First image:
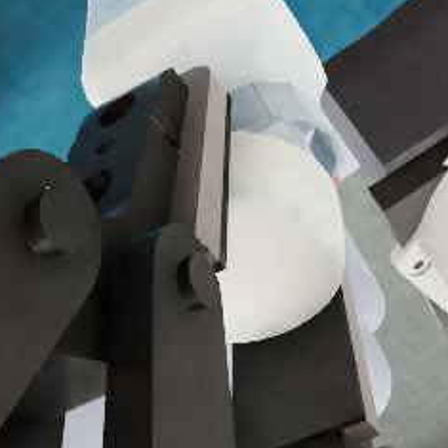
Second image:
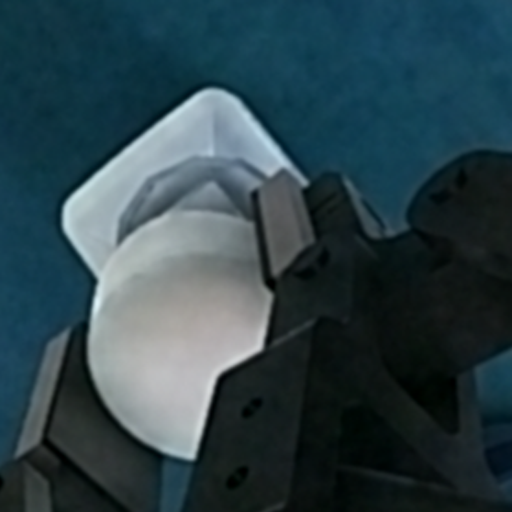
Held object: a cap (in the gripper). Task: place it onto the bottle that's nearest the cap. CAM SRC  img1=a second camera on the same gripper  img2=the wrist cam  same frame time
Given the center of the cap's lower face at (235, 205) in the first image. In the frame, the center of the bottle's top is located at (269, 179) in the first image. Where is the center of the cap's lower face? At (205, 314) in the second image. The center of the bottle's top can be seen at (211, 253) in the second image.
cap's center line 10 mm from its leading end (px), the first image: (232, 252)
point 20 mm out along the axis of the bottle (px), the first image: (309, 264)
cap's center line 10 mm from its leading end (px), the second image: (206, 346)
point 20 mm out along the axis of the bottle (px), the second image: (209, 270)
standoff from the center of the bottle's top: 6.0 mm
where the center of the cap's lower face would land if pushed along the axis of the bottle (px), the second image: (206, 308)
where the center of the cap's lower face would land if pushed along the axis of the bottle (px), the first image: (226, 181)
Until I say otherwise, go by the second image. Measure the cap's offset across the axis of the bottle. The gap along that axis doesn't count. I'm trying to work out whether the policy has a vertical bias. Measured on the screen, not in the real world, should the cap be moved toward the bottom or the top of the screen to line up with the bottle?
Top
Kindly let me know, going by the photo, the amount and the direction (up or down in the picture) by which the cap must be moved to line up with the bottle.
Up, 9.1 mm
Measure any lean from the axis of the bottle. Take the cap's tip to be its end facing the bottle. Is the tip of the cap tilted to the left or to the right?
The tip is tilted to the left.
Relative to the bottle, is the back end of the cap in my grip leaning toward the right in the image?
Yes
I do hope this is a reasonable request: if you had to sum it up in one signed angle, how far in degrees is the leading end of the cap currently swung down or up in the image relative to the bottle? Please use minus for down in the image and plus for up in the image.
+19°
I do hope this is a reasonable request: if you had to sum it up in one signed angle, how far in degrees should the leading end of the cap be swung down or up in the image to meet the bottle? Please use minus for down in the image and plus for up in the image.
-19°
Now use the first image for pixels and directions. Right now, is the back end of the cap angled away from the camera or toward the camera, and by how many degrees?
Toward the camera, 7 degrees
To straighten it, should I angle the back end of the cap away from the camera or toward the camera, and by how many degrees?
Away from the camera, 7 degrees
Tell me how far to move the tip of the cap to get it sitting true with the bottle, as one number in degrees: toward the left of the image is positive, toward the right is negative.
18°
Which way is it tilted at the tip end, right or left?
right
